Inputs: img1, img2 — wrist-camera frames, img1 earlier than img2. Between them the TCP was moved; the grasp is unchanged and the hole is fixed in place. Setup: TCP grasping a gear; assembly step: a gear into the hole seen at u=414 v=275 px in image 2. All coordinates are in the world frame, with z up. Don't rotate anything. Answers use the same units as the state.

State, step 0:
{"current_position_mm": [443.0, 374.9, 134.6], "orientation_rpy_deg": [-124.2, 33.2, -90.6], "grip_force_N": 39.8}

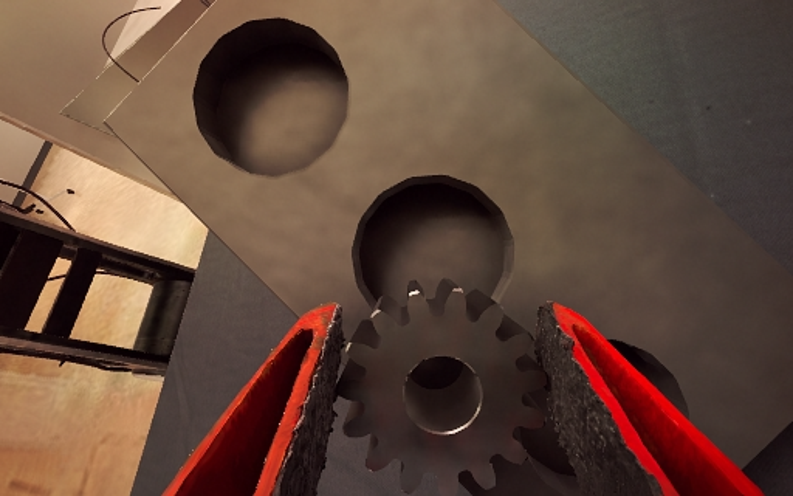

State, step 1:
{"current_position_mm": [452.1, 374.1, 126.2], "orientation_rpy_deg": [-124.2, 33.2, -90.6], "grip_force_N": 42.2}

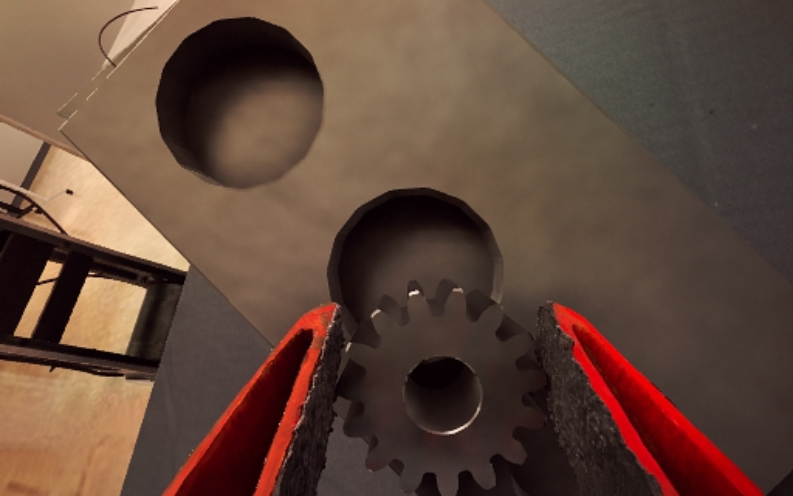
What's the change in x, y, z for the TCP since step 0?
[9.1, -0.8, -8.4]
